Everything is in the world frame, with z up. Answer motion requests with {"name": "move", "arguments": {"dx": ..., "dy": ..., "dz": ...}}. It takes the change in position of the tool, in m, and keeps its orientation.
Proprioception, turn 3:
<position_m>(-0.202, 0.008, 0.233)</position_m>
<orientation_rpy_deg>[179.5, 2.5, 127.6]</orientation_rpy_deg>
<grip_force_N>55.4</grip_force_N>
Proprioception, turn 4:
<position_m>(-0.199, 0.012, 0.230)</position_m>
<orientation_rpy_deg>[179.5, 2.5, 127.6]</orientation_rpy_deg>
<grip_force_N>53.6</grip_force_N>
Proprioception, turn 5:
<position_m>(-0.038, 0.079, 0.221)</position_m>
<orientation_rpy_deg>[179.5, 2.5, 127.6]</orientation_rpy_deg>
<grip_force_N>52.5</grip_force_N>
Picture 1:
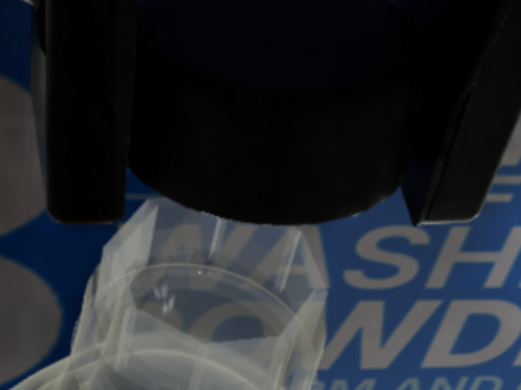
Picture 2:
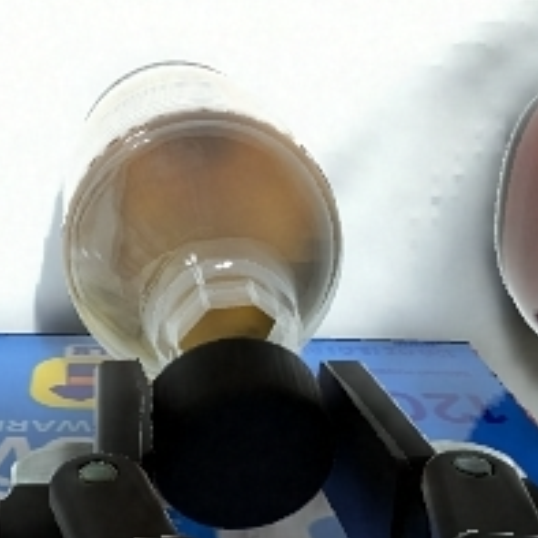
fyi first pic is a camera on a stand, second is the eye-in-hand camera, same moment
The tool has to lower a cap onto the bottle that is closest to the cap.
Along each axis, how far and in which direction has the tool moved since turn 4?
(0.161, 0.067, -0.009)
